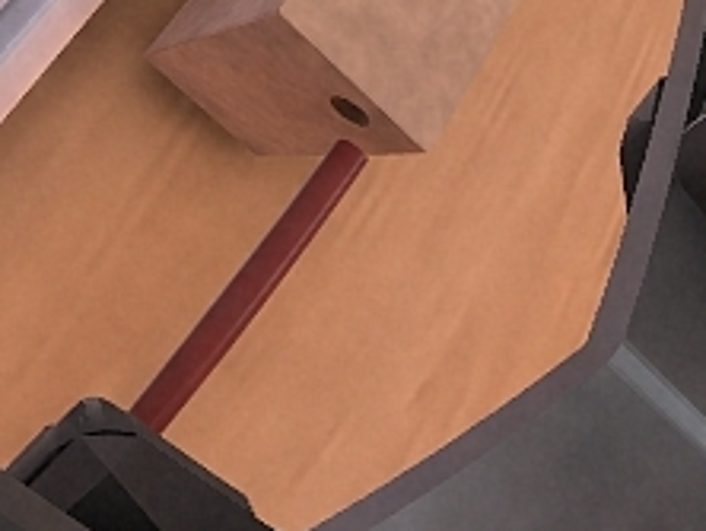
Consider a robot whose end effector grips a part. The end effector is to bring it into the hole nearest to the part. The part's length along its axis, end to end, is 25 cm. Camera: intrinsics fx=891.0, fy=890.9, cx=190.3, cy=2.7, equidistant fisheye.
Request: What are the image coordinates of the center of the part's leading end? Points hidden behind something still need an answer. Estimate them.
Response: (352,150)

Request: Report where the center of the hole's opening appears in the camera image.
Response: (349,111)

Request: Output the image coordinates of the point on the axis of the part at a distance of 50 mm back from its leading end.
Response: (167,395)

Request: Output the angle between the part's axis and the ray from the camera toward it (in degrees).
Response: 71°

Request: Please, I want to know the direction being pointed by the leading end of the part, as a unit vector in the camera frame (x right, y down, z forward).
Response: [0.61, -0.72, 0.34]
